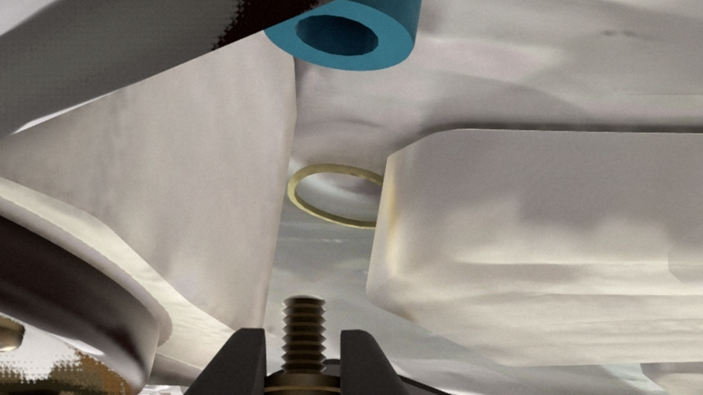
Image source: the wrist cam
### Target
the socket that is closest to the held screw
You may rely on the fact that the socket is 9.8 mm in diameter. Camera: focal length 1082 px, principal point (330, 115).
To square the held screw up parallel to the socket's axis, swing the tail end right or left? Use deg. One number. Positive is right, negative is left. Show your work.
Leading end at (304, 298)
10 mm back along its center line: (303, 390)
If it were straight, that would be at (287, 389)
The difference has a component of 15.6 px right
At about 9.35 px/mm, that's 15.6 / 9.35 = 1.7 mm
Its tail end leans asin(1.7 / 10) = 10° that way, so its leading end points left
Answer: -10
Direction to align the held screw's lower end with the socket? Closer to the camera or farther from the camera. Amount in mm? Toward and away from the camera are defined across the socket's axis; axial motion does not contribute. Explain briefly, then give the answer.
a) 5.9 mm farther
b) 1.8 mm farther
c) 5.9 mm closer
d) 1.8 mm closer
Leading end at (304, 298), socket at (336, 36)
Gap along the axis ≈ 29.6 mm
Pushed straight in, it lands at (348, 61)
Its miss has a component of 22.3 px farther from the camera
Scale that way ≈ 3.75 px/mm
Offset = 22.3 / 3.75 = 5.9 mm
Answer: c
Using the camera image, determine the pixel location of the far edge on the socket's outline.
(333, 54)
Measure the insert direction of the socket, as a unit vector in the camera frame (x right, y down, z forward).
[0.17, -0.91, 0.39]
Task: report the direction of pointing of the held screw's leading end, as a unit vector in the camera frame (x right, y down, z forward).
[0.00, -0.92, 0.38]
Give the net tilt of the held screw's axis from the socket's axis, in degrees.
10°
